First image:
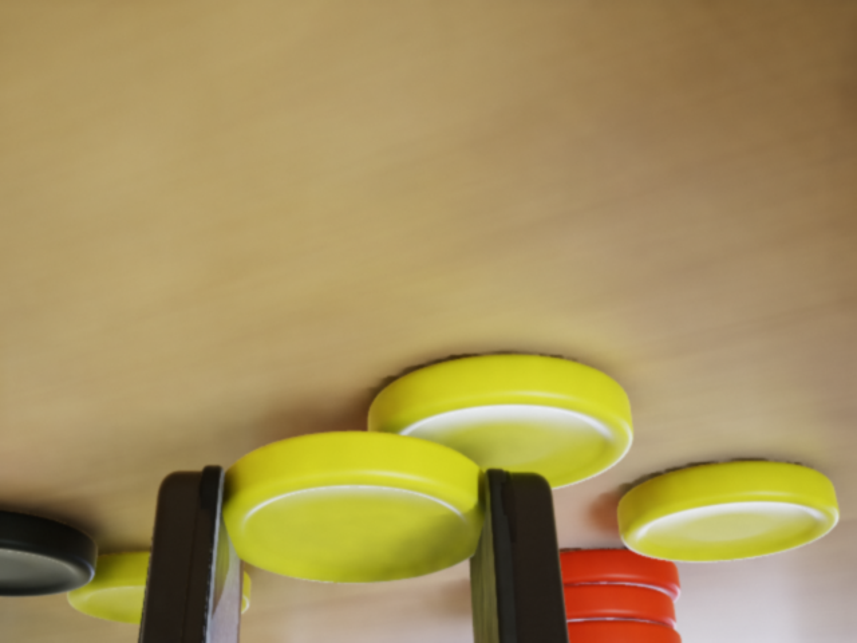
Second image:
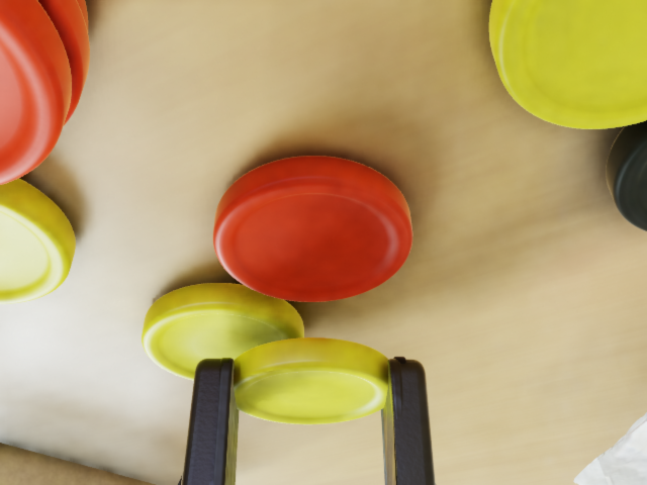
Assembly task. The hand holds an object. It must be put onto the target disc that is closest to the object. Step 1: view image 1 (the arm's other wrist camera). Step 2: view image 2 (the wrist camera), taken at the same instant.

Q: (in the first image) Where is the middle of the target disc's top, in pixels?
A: [500, 453]
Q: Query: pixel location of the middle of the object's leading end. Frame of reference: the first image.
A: [356, 491]
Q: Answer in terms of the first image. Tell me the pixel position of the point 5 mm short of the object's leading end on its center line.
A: [355, 531]
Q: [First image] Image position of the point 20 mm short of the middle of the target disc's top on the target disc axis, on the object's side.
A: [510, 623]
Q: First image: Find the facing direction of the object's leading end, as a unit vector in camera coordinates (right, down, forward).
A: [-0.02, -0.83, 0.56]
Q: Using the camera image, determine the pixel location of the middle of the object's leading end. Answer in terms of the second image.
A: [311, 370]
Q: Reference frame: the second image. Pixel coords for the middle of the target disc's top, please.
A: [223, 350]
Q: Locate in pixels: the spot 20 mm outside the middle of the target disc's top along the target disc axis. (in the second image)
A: [215, 450]
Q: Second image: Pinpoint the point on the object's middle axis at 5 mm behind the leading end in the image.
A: [311, 395]
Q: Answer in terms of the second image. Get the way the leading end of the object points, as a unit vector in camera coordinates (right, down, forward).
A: [-0.02, -0.83, 0.55]
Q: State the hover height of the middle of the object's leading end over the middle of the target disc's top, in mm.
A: 4.7
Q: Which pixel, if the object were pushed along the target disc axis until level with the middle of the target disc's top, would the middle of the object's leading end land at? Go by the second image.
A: [310, 349]
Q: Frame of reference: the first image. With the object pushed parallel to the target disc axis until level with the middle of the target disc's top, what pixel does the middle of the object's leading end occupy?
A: [356, 454]
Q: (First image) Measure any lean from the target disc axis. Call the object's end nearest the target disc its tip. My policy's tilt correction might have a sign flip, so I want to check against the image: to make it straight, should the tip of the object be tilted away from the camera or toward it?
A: The tip should be tilted toward the camera.
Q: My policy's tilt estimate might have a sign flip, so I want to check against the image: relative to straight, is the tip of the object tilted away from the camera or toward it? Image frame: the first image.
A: The tip is tilted away from the camera.
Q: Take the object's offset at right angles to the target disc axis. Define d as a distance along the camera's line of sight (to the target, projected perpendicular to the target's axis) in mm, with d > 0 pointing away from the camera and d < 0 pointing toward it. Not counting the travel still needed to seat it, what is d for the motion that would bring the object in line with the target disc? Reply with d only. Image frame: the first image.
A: 0.8
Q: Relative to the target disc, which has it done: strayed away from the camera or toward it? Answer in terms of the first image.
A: toward
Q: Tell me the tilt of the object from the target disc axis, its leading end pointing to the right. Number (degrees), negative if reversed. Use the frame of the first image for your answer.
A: 0
